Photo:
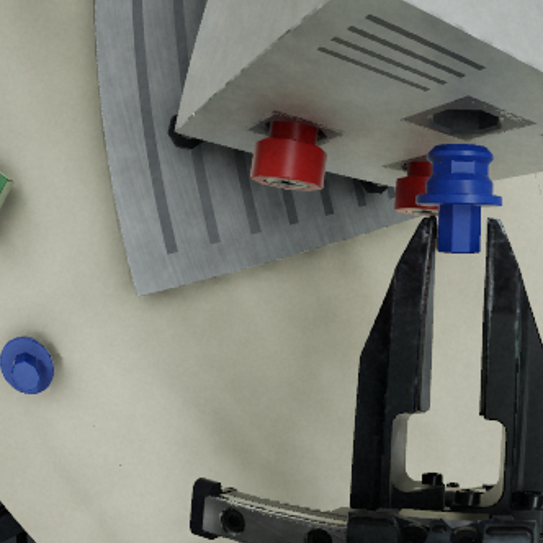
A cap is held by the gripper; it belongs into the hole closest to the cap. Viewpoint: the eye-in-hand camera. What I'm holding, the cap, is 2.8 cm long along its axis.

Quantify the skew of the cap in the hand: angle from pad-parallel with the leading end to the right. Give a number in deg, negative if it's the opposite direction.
-1
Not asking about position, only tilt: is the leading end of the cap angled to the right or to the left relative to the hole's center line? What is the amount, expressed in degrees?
1 degree left
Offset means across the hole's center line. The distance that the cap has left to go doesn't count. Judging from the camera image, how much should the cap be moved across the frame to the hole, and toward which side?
1 mm toward the right
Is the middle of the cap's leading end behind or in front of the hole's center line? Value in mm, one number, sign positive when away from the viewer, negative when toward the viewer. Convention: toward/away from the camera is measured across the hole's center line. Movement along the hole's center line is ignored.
-2
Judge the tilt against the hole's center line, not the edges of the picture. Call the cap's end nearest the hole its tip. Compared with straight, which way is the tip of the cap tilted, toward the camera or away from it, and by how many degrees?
Toward the camera, 7°
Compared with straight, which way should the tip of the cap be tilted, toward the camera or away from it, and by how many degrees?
Away from the camera, 7°
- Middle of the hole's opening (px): [464, 121]
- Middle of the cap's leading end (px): [460, 148]
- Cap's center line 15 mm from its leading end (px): [459, 203]
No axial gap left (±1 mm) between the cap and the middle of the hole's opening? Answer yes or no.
No
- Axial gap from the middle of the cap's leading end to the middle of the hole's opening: 8 mm
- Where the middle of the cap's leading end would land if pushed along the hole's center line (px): [461, 118]
